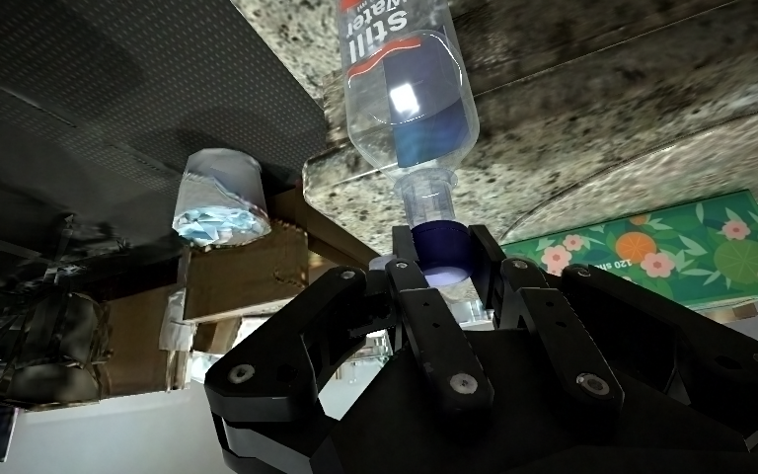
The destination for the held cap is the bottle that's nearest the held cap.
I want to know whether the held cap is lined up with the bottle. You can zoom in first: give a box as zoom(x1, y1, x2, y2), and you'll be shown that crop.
zoom(370, 160, 500, 290)
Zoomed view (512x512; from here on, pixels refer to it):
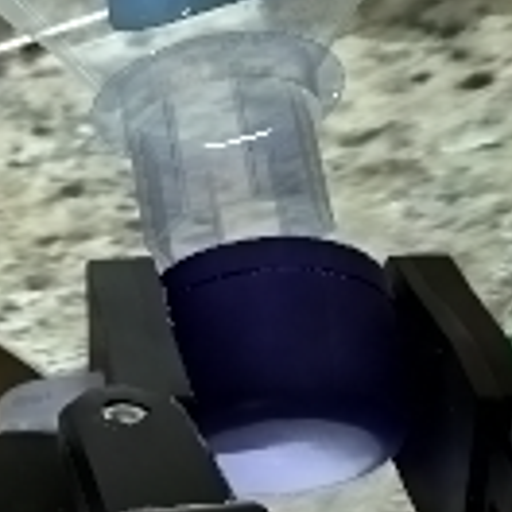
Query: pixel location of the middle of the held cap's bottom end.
(265, 298)
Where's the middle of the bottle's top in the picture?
(240, 237)
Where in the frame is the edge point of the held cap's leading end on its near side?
(256, 236)
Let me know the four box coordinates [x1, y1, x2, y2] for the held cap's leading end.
[143, 234, 390, 352]
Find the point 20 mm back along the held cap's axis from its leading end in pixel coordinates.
(280, 454)
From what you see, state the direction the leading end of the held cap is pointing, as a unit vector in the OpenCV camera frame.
[-0.01, -0.88, 0.48]
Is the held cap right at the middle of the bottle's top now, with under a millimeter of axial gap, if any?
no
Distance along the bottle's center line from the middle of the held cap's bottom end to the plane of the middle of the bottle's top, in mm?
9.4 mm
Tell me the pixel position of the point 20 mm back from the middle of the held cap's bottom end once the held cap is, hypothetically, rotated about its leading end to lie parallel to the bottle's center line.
(295, 459)
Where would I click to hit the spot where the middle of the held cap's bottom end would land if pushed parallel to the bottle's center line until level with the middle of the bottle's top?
(252, 227)
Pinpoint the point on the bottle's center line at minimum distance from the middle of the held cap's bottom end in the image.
(253, 307)
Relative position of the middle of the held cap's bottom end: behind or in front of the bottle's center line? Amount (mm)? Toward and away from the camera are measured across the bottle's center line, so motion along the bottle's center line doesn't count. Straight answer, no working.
in front, 2.6 mm
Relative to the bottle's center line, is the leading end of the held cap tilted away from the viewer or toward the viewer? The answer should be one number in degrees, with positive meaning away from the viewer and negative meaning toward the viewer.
7
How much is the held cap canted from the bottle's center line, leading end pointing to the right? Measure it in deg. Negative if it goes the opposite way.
4
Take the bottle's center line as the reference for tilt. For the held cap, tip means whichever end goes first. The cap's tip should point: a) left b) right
a
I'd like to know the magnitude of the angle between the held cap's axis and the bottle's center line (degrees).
8°
